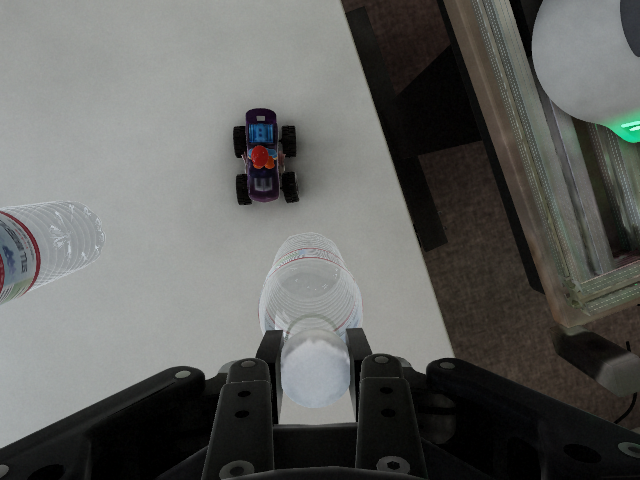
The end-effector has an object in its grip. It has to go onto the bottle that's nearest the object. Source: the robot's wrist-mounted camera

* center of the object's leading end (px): (314, 361)
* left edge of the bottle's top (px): (288, 351)
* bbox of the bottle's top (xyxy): [288, 326, 337, 372]
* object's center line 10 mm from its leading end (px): (315, 372)
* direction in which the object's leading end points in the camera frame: [-0.03, -0.09, 1.00]
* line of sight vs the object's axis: 22°
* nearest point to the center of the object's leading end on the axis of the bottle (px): (314, 377)
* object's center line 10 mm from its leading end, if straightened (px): (315, 374)
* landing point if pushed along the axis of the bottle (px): (313, 335)
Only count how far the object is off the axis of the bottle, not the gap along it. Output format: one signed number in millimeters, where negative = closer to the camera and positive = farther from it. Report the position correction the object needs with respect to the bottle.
6.7
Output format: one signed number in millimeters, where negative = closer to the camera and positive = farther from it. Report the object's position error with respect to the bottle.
-6.7
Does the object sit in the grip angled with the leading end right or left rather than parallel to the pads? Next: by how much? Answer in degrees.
0°
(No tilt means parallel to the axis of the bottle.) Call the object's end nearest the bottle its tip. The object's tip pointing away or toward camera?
away
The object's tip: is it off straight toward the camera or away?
Away, by 4°.
